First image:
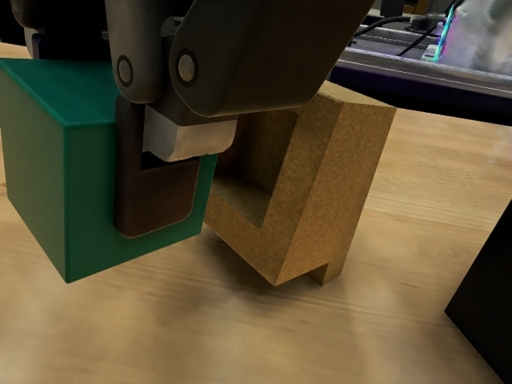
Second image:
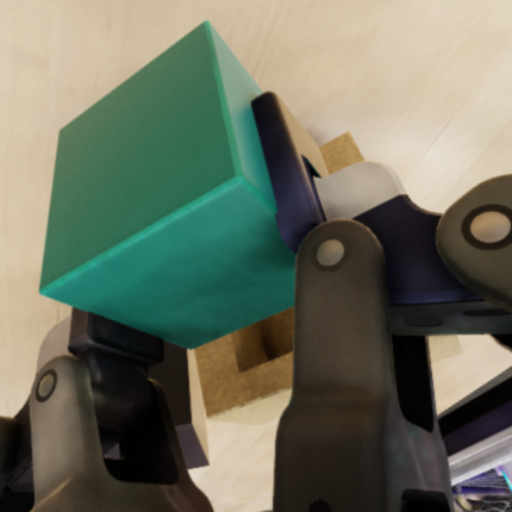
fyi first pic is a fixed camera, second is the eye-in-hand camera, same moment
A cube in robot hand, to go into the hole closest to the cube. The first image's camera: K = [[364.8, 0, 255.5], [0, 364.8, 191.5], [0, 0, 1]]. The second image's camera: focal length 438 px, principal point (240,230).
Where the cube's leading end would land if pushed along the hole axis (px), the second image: (290,277)
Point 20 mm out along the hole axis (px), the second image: (257,253)
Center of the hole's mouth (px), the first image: (237,150)

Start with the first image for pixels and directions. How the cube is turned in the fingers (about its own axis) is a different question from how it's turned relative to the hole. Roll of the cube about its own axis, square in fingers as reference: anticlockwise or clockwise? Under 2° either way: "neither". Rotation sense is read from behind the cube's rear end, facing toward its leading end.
neither

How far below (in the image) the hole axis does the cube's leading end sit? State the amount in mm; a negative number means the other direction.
-1.9

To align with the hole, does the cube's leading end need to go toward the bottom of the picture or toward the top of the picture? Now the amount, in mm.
1.9 mm down
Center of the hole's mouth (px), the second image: (284,275)
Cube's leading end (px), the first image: (172,148)
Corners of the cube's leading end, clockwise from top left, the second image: (177,213), (302,143), (352,284), (190,351)

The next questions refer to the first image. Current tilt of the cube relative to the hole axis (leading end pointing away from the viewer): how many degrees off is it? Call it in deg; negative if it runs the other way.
1.5

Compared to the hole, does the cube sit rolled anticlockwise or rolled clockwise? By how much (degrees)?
2.6° clockwise

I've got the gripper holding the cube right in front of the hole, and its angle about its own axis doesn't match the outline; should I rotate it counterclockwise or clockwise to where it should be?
Rotate it 2.6° counterclockwise.
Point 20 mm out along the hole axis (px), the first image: (196,152)

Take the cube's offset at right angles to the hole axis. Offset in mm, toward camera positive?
-0.9 mm

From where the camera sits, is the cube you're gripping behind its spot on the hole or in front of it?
Behind

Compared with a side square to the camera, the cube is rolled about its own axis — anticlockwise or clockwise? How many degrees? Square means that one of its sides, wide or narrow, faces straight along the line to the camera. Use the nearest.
31.2° clockwise
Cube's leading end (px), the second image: (249,242)
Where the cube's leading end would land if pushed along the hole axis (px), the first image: (235,146)
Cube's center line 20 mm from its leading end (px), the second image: (204,207)
